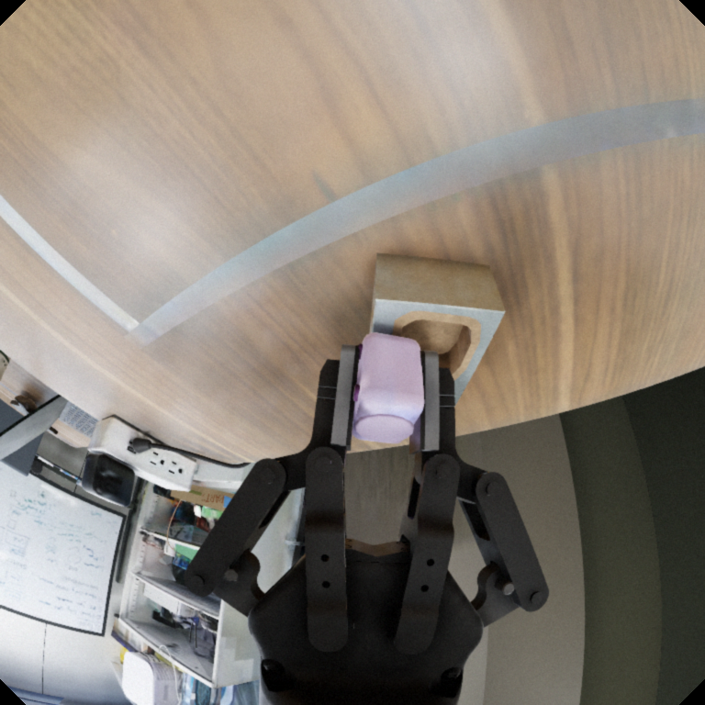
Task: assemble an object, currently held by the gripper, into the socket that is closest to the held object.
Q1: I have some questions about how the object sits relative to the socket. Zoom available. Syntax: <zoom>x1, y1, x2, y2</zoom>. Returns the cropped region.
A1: <zoom>250, 210, 510, 470</zoom>
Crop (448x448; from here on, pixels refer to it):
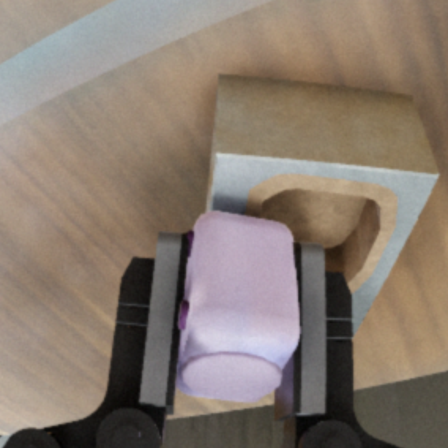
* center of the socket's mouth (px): (314, 245)
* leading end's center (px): (233, 252)
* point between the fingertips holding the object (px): (236, 279)
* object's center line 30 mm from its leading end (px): (231, 365)
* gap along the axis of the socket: 0.0051 m
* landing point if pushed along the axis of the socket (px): (234, 235)
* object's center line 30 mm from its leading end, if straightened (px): (231, 367)
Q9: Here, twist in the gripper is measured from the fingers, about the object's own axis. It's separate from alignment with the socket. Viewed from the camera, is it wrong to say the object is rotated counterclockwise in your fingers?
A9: Yes
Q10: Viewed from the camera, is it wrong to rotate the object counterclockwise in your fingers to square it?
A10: No
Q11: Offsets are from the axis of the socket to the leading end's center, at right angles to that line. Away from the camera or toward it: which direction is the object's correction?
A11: Away from the camera.
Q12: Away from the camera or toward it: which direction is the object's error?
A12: Toward the camera.
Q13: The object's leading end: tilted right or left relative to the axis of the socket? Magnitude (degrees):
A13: 0°
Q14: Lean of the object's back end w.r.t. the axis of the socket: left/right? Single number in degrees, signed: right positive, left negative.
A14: 0
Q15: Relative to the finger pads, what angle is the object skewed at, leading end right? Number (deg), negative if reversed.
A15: 0
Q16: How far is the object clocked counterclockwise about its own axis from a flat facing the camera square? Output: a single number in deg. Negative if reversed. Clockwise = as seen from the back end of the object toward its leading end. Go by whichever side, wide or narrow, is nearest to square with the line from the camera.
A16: -11
